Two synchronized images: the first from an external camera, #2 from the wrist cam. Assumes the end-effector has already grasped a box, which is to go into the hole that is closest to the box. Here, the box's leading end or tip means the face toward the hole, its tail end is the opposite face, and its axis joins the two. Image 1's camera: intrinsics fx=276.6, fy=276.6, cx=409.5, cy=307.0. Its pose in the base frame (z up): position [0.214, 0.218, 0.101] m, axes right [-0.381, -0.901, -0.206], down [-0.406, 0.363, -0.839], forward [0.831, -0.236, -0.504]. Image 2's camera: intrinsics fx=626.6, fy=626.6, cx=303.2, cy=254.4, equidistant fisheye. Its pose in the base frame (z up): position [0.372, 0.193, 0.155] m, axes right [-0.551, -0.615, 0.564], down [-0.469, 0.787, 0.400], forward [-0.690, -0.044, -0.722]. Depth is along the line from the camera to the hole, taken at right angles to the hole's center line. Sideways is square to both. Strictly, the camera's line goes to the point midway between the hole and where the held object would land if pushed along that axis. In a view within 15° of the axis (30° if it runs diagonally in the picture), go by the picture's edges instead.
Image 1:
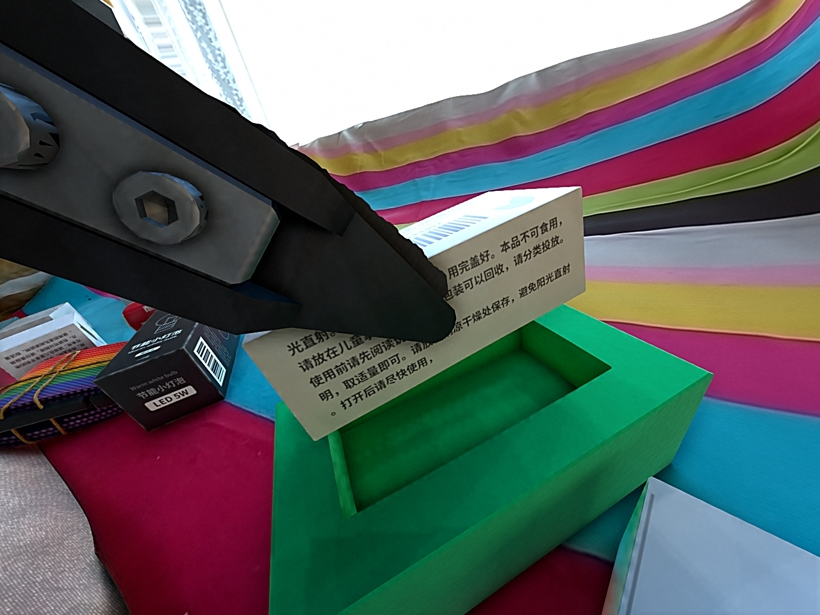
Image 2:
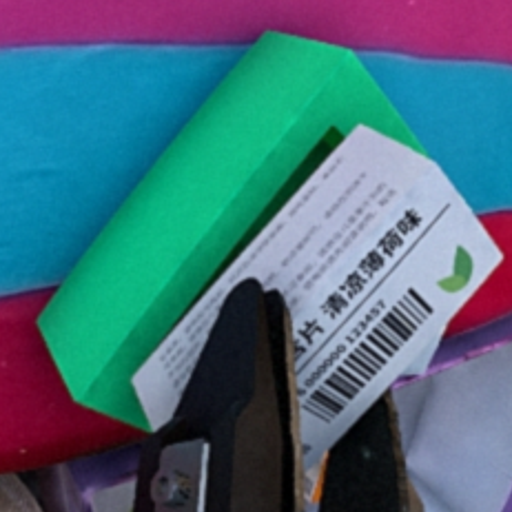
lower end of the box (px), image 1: (434, 331)
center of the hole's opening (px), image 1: (457, 386)
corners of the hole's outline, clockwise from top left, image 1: (322, 402), (520, 312), (614, 367), (342, 522)
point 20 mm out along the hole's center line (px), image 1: (448, 330)
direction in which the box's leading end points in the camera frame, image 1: [0.32, 0.84, 0.45]
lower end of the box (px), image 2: (288, 290)
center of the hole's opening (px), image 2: (277, 279)
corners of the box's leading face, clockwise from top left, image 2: (357, 121), (431, 210), (231, 431), (129, 378)
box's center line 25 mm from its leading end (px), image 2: (344, 351)
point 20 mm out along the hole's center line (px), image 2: (324, 316)
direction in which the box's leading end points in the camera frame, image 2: [-0.45, -0.43, 0.78]
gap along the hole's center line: 0.0146 m
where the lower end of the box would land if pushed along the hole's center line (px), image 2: (255, 263)
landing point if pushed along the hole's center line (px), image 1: (442, 368)
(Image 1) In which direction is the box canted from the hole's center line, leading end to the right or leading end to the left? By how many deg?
right, 7 deg
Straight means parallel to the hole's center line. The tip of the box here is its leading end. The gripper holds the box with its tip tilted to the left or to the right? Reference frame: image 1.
The tip is tilted to the right.
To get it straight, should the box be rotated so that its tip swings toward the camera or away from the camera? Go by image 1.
Away from the camera
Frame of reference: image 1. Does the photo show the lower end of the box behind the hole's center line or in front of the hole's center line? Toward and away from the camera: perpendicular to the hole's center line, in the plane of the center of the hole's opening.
behind
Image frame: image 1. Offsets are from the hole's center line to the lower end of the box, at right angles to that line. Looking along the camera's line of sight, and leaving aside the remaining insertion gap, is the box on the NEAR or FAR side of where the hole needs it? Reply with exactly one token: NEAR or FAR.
FAR
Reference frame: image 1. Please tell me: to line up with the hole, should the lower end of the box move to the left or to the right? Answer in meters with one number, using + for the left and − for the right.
-0.0036
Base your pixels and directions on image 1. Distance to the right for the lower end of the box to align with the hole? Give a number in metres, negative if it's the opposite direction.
+0.0036
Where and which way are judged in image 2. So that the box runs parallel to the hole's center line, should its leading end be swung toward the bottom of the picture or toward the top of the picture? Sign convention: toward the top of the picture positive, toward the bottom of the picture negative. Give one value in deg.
-5
